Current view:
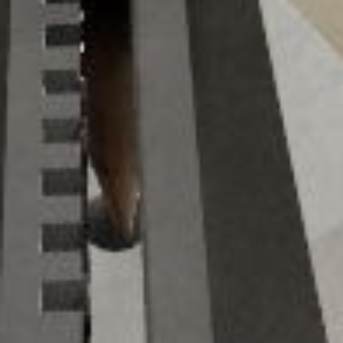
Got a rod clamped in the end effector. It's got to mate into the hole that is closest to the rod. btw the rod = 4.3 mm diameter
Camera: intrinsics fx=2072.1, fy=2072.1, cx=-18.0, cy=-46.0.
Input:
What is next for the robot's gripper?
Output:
Tilt the rod's tail end 4.1 degrees farther from the camera, pivoting on its lower end. Move the rod 0.6 mm left and 1.6 mm farther from the camera. Then push it straight in.
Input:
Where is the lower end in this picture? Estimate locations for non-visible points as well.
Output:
[124, 236]
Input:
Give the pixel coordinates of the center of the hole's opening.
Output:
[115, 220]
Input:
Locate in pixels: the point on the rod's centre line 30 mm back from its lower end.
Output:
[107, 48]
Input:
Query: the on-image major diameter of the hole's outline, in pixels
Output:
69 px
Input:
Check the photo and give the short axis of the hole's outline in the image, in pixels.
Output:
60 px
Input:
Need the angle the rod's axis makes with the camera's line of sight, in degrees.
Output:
24.0 degrees
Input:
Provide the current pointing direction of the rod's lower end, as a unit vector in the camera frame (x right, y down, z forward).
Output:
[0.10, 0.52, 0.85]
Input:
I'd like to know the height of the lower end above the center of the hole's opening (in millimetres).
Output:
0.3 mm
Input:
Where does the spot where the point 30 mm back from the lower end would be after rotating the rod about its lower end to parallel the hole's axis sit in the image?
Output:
[101, 21]
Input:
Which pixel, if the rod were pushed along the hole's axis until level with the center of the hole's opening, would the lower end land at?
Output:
[125, 238]
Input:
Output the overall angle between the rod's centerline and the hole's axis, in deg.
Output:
4.1 degrees
